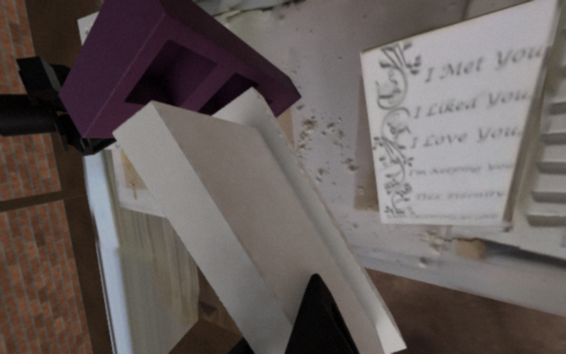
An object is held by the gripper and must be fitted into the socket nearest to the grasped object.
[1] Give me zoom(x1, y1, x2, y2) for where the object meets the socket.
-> zoom(100, 0, 390, 290)
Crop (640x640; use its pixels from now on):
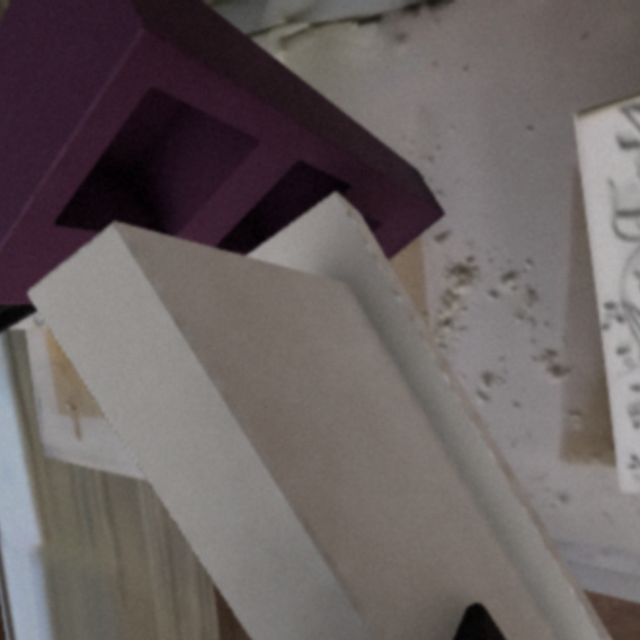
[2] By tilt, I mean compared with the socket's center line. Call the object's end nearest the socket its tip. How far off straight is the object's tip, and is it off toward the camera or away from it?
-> 6°, toward the camera
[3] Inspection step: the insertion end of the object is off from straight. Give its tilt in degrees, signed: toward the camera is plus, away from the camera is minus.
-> 6°
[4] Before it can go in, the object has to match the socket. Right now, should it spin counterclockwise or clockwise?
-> counterclockwise
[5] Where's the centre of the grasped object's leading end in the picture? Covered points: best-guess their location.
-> [302, 234]
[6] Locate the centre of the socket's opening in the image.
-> [285, 216]
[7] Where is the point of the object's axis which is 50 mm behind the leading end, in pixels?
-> [365, 339]
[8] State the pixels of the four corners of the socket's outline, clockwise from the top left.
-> [299, 159], [352, 186], [275, 258], [212, 248]
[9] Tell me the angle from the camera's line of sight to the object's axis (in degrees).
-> 71°
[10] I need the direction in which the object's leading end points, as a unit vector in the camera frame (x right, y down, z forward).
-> [-0.51, -0.86, -0.06]
